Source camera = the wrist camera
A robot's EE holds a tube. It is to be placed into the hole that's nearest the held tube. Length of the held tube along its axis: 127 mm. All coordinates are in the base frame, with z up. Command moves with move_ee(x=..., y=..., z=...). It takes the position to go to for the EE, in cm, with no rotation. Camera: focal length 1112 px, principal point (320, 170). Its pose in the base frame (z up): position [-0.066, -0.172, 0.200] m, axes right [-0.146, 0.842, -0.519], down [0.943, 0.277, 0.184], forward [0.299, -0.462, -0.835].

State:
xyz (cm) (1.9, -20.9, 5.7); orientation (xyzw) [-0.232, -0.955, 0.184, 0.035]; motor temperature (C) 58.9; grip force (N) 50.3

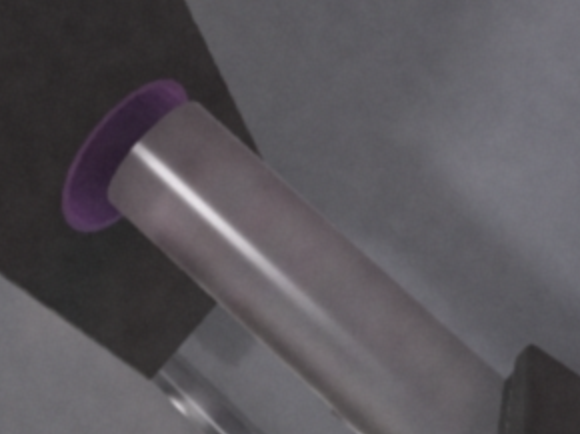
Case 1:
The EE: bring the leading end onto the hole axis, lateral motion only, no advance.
move_ee(x=2.3, y=-21.0, z=5.6)
